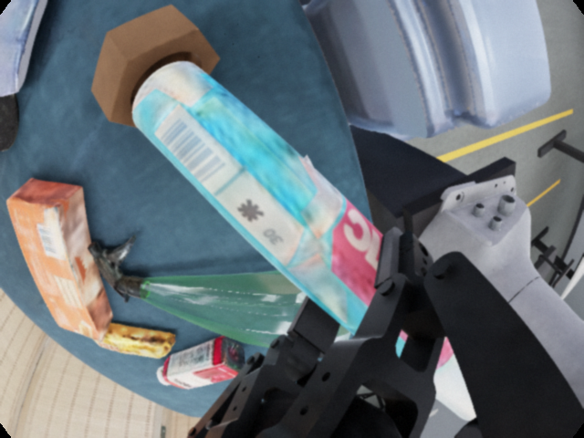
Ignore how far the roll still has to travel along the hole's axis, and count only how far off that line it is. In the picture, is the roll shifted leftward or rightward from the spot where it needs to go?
It's shifted leftward.

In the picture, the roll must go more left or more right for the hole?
More right

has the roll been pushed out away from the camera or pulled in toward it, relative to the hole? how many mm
pulled in toward the camera, 7.3 mm

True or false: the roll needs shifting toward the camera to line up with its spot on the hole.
False

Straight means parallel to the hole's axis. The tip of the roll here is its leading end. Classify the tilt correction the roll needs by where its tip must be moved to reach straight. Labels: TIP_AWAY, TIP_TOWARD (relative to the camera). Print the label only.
TIP_TOWARD

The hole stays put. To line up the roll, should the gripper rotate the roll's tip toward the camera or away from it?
Rotate the tip 7° toward the camera.

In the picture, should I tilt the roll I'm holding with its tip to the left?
No
